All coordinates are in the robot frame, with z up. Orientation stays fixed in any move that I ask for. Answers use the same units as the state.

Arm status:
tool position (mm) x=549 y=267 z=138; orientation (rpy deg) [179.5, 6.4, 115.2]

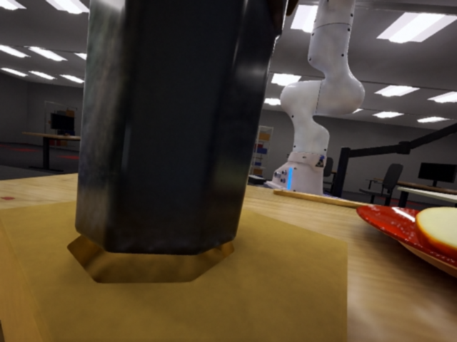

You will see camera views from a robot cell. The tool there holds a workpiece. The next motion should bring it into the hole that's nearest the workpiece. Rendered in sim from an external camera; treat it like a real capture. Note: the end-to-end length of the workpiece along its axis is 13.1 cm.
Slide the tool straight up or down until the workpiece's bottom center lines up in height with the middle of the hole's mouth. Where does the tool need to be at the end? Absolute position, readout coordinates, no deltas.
x=549 y=267 z=134
